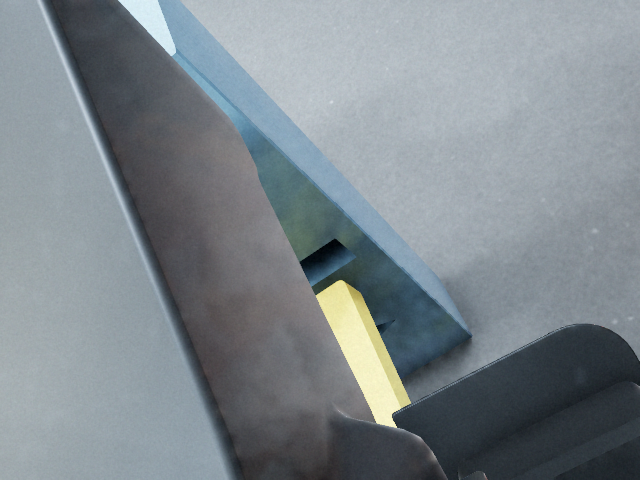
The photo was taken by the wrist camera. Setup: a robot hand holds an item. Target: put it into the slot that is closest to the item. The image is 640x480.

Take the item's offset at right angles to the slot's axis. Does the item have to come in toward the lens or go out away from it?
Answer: in
